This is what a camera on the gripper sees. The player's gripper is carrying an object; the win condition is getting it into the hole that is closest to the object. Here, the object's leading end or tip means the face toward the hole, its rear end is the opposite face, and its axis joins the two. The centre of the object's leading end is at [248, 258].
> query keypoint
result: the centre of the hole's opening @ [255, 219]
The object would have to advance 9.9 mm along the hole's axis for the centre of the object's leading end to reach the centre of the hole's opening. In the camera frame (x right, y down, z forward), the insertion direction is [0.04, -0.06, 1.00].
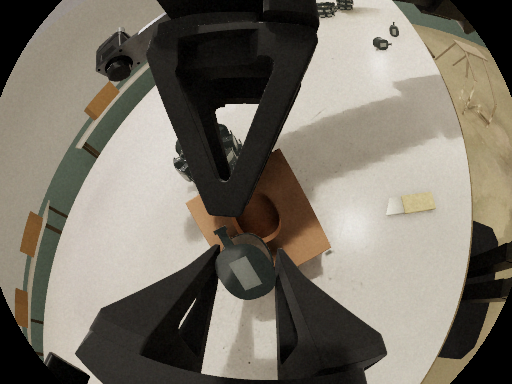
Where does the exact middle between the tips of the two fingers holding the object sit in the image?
[248, 254]
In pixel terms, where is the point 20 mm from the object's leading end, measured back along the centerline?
[245, 273]
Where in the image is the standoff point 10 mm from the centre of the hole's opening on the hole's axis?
[255, 222]
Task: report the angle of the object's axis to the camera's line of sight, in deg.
24 deg
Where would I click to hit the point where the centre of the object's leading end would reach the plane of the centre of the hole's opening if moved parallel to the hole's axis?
[249, 252]
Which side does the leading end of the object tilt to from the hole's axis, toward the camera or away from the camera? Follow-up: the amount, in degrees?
0 deg
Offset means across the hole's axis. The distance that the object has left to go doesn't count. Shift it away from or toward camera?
Toward
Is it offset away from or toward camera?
Away
